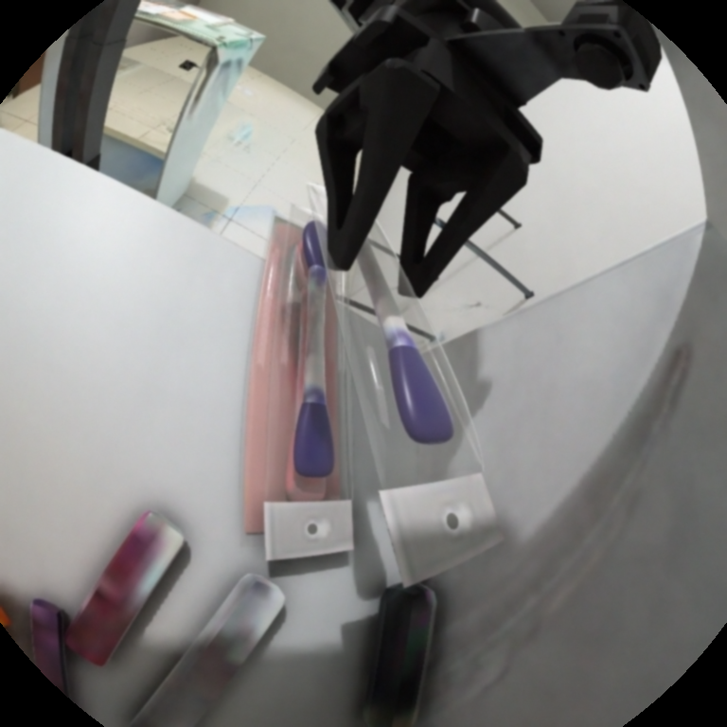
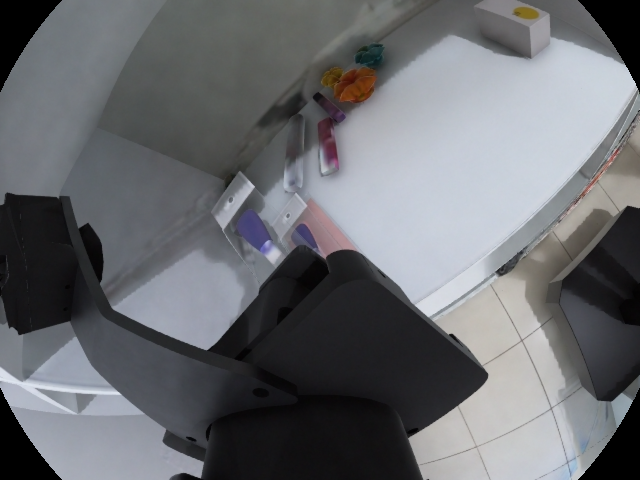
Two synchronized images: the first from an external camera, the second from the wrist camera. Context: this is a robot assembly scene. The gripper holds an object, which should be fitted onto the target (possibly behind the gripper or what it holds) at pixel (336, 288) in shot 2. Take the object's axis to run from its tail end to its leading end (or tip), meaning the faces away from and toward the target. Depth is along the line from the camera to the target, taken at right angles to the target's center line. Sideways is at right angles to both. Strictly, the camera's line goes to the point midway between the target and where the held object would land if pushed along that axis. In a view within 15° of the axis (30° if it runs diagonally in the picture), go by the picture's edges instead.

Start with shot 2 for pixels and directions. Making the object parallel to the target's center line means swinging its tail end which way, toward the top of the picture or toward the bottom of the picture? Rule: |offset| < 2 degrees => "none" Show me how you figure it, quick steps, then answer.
Leading end at [294, 274]
10 mm back along its center line: [287, 274]
If it were straight, that would be at [284, 272]
The difference has a component of 1.6 px toward the bottom of the picture
At about 1.6 px/mm, that's 1.6 / 1.6 = 1.0 mm
Its tail end leans asin(1.0 / 10) = 6° that way, so its leading end points toward the top of the picture
Final answer: up
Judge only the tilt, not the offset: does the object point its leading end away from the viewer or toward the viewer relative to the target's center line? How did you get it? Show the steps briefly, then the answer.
If it were straight, the object would be seen about 43° from end-on
It's seen about 29° from end-on
Its tail end leans 43 - 29 = 14° toward the viewer, so its leading end points away from the viewer
Final answer: away
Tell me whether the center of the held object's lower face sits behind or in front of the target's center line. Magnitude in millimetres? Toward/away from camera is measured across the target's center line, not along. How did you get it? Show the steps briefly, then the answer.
Shot 2: leading end at [294, 274], target at [336, 288]
Shot 1: leading end at [374, 306], target at [321, 320]
Let g be the gap along the axis, d the offset away from shot 2's camera, and s the offset downward in shot 2
s ≈ -5.4 mm
In shot 2 it looks 27.7 mm out along the axis: 0.55 g + 0.84 d + 0.02 s = 27.7
In shot 1 it looks 20.5 mm out along the axis: 0.68 g - 0.09 d + 0.72 s = 20.5
Solving: g = 37.0 mm, d = 8.9 mm
Final answer: behind, 8.9 mm
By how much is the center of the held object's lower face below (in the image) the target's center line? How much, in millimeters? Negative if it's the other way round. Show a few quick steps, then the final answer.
Leading end at [294, 274], target at [336, 288]
Gap along the axis ≈ 36.9 mm
Pushed straight on, it lands at [327, 279]
Its miss has a component of 7.0 px toward the top of the picture
Scale that way ≈ 1.31 px/mm
Offset = 7.0 / 1.31 = 5.3 mm
Final answer: -5.3
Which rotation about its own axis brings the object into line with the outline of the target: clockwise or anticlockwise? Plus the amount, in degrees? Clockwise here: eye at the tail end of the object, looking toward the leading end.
clockwise, 2 degrees
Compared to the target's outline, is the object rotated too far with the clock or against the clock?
against
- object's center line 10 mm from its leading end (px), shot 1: [389, 288]
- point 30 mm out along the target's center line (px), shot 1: [359, 291]
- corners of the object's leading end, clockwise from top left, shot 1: [304, 189], [364, 214], [500, 541], [400, 588]
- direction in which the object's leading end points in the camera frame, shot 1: [-0.53, 0.57, 0.63]
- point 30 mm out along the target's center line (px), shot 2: [311, 285]
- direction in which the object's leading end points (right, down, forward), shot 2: [0.39, 0.11, 0.92]
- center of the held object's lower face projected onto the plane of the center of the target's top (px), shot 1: [323, 340]
